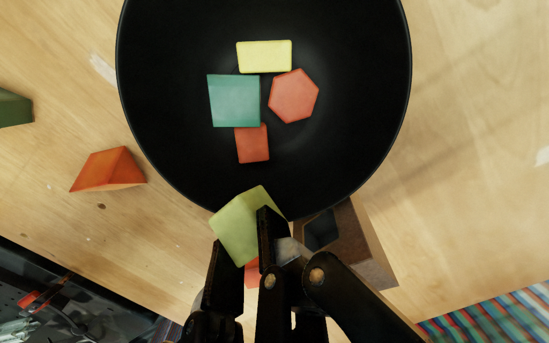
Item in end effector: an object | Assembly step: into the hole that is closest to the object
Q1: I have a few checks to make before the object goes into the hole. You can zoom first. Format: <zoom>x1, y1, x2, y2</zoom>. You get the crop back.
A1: <zoom>180, 123, 400, 343</zoom>
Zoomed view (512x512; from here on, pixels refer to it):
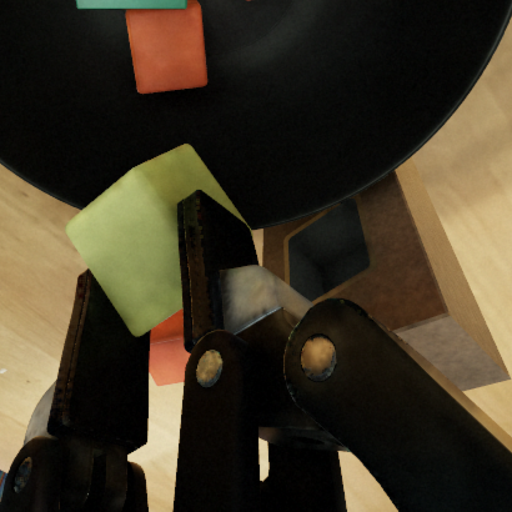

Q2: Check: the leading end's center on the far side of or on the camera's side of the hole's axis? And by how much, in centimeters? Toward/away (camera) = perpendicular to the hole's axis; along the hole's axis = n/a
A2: camera's side, 0.88 cm

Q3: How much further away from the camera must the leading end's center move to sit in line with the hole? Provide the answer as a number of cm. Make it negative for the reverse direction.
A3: 0.88

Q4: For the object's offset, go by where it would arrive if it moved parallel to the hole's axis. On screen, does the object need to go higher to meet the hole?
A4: Yes

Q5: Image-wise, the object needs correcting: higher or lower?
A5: Higher

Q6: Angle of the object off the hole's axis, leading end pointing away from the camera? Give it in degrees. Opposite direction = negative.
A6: -25

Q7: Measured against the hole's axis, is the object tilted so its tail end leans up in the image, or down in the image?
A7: up

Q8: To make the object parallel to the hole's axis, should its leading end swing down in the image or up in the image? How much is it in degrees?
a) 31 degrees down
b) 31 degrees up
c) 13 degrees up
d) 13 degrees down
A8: c
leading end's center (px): (200, 284)
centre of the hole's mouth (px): (324, 250)
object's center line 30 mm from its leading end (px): (138, 195)
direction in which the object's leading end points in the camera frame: [0.60, 0.79, -0.14]
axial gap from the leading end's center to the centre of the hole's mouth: 3.53 cm
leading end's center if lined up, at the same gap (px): (257, 187)
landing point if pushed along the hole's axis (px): (280, 346)
